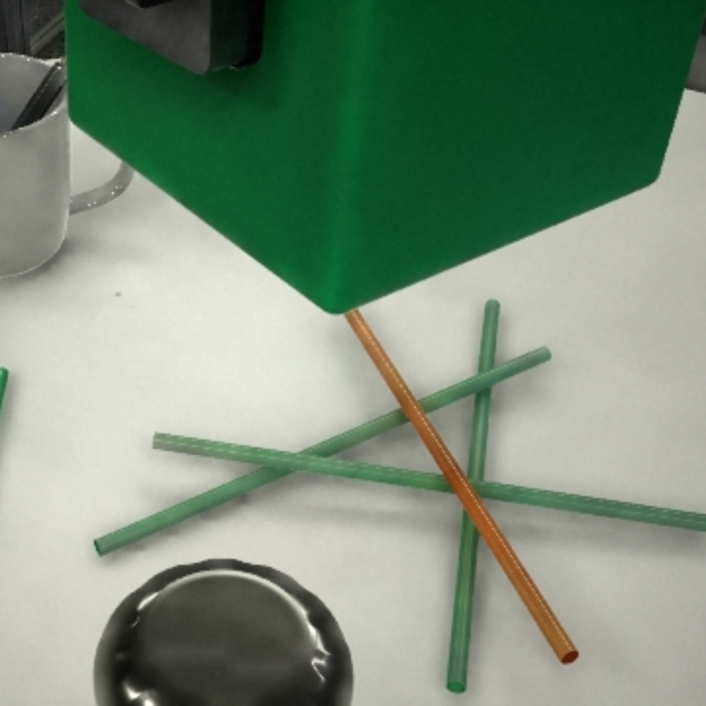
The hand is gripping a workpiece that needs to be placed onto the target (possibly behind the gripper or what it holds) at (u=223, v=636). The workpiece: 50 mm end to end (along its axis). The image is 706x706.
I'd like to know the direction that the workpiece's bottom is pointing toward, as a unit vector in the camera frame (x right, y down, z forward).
[-0.02, 0.80, 0.60]
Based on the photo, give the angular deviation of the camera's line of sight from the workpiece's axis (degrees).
62°
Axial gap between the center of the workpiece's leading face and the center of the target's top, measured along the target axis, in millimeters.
87.1 mm
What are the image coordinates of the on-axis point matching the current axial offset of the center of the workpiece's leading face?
[236, 170]
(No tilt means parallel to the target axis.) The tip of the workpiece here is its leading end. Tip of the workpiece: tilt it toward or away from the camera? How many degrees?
Away, 3°
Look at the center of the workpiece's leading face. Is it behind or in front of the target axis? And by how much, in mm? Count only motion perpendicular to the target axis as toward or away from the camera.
Behind, 4.6 mm
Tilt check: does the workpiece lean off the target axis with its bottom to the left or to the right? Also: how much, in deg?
Left, 1°
